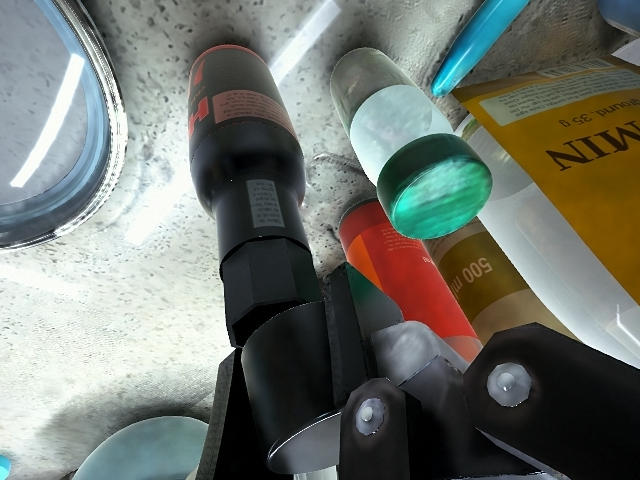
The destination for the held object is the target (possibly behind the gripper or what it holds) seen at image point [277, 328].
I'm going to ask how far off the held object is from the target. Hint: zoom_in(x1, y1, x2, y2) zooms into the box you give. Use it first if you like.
zoom_in(170, 170, 480, 480)
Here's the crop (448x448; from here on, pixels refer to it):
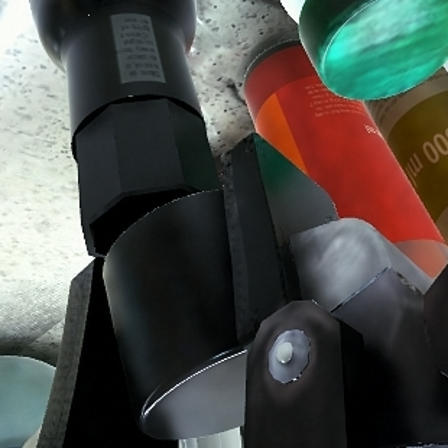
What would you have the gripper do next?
Tilt the held object's rear end 5° to the left, pivoting on its leading end. Move the held object 6.8 mm to the left and 4.1 mm away from the viewer. Then guide it straight on.
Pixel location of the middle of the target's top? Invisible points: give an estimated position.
[155, 228]
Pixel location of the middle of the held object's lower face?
[196, 250]
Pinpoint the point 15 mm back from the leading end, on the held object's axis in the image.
[222, 329]
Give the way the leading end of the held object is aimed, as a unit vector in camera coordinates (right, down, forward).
[-0.30, -0.66, 0.69]
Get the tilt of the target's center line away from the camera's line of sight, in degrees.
58
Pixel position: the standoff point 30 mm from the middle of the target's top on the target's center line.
[181, 392]
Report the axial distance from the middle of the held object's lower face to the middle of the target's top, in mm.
8.7
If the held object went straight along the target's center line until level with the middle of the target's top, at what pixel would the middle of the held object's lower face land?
[187, 210]
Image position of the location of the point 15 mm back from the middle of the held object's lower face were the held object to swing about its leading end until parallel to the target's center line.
[214, 332]
